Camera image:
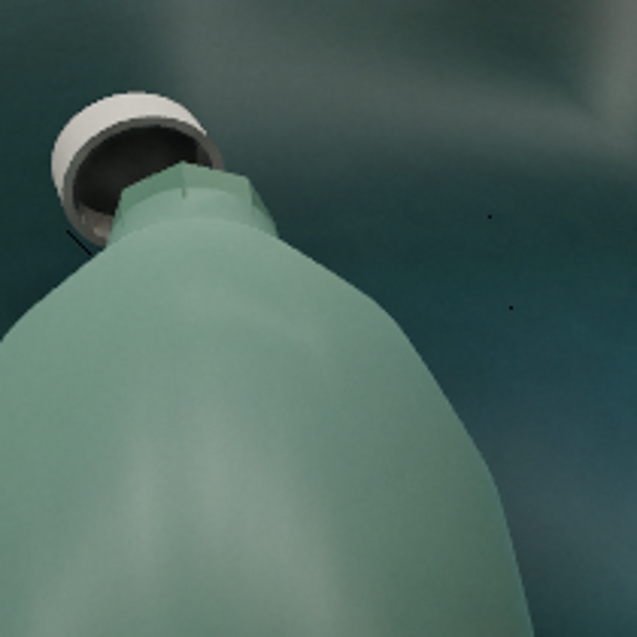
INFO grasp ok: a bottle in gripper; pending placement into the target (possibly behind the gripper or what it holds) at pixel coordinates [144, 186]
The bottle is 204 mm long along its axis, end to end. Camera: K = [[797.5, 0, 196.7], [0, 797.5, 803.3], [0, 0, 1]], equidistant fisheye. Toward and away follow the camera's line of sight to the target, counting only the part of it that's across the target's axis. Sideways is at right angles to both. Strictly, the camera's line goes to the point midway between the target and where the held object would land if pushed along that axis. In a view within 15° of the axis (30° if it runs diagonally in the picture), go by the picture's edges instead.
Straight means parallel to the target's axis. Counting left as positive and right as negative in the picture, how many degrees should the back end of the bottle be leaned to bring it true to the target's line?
-13°

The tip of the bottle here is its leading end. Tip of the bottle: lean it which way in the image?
Left

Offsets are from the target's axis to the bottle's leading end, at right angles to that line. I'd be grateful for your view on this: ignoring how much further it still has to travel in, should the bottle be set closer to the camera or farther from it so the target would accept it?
farther

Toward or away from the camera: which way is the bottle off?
Toward the camera

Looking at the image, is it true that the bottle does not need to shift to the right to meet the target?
Yes
